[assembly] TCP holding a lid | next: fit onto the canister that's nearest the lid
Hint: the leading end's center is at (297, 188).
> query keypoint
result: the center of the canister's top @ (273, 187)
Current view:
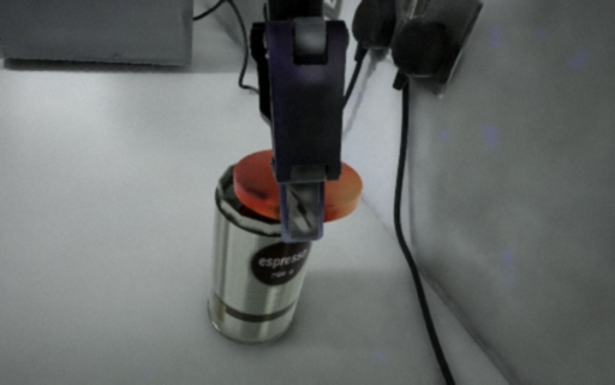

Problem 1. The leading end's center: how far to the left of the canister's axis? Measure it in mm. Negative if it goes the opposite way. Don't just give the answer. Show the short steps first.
Leading end at (297, 188), canister at (273, 187)
Gap along the axis ≈ 12.2 mm
Pushed straight on, it lands at (293, 203)
Its miss has a component of 23.8 px to the right
Scale that way ≈ 1.57 px/mm
Offset = 23.8 / 1.57 = 15.2 mm
Final answer: -15.2
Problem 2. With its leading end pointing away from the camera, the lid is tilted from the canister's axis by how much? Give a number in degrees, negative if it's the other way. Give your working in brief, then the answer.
Leading end at (297, 188)
10 mm back along its center line: (299, 173)
If it were straight, that would be at (300, 175)
The difference has a component of 1.6 px further from the camera
At about 0.97 px/mm, that's 1.6 / 0.97 = 1.6 mm
Its top leans asin(1.6 / 10) = 9° that way, so its leading end points nearer to the camera
Final answer: -9
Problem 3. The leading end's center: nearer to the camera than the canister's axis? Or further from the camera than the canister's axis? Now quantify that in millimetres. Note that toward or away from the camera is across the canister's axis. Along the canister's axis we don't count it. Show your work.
Leading end at (297, 188), canister at (273, 187)
Gap along the axis ≈ 12.2 mm
Pushed straight on, it lands at (293, 203)
Its miss has a component of 11.9 px nearer to the camera
Scale that way ≈ 0.98 px/mm
Offset = 11.9 / 0.98 = 12.1 mm
Final answer: 12.1 mm nearer
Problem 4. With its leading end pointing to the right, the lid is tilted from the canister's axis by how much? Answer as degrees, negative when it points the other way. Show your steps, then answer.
Leading end at (297, 188)
10 mm back along its center line: (299, 173)
If it were straight, that would be at (300, 175)
The difference has a component of 1.4 px to the left
At about 1.69 px/mm, that's 1.4 / 1.69 = 0.8 mm
Its top leans asin(0.8 / 10) = 5° that way, so its leading end points to the right
Final answer: 5
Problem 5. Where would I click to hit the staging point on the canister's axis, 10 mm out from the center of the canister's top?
(275, 175)
